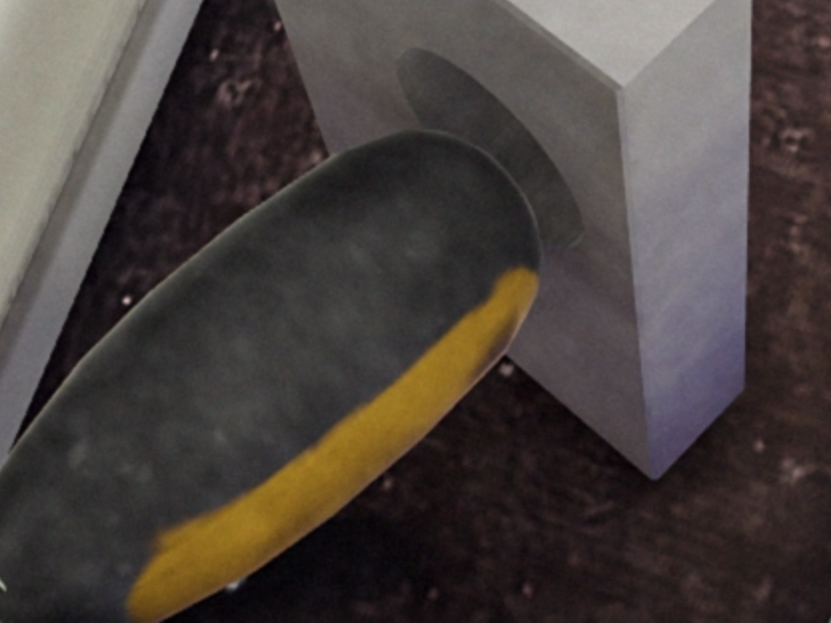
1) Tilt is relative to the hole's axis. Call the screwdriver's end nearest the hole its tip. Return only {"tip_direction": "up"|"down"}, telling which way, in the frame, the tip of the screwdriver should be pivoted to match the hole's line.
{"tip_direction": "up"}
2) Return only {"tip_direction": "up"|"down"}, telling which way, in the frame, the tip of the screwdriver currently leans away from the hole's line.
{"tip_direction": "down"}
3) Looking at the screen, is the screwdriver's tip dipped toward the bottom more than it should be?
Yes
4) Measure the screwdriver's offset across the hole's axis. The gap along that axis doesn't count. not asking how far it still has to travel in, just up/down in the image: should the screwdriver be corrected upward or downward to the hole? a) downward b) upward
b
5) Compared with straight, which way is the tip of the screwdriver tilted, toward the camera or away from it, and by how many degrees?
Away from the camera, 4°
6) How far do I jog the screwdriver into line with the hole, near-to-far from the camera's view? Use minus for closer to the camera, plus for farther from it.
-3.5 mm
